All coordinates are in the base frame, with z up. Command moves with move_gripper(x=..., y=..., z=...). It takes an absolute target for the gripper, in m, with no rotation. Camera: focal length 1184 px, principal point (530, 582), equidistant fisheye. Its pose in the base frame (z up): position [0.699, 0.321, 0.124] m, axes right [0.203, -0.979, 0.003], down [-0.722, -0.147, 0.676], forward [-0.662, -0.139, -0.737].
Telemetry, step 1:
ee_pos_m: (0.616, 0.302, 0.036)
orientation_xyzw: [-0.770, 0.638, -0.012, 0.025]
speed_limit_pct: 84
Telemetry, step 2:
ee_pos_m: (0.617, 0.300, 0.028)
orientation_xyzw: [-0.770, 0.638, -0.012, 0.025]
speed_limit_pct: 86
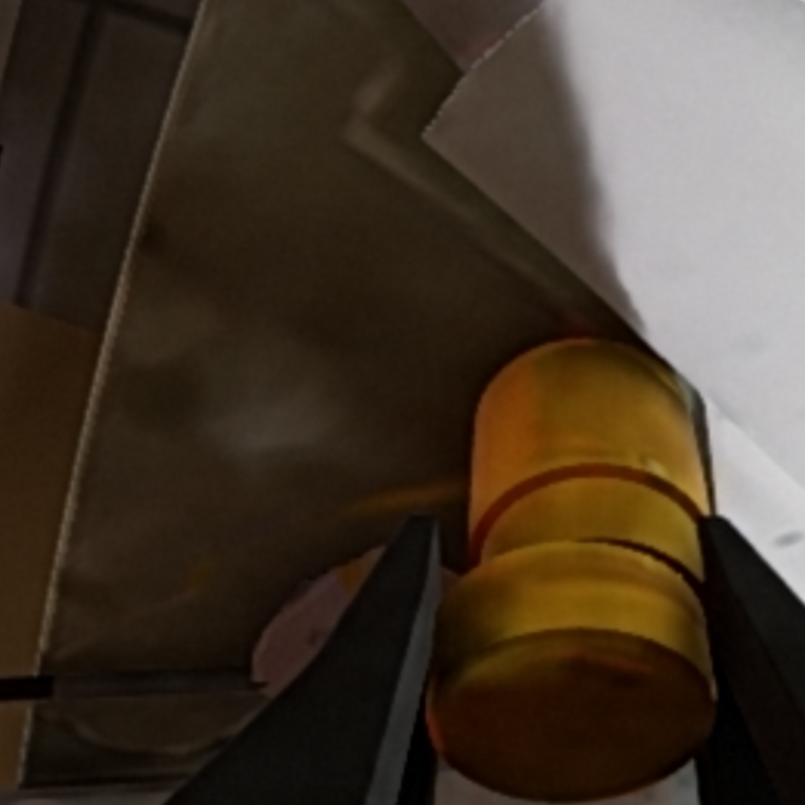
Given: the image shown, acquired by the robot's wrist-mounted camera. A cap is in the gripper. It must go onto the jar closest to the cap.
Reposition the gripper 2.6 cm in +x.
move_gripper(x=0.643, y=0.300, z=0.028)
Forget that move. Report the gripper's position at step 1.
(0.616, 0.302, 0.036)
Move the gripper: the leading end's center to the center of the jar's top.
move_gripper(x=0.618, y=0.297, z=0.027)
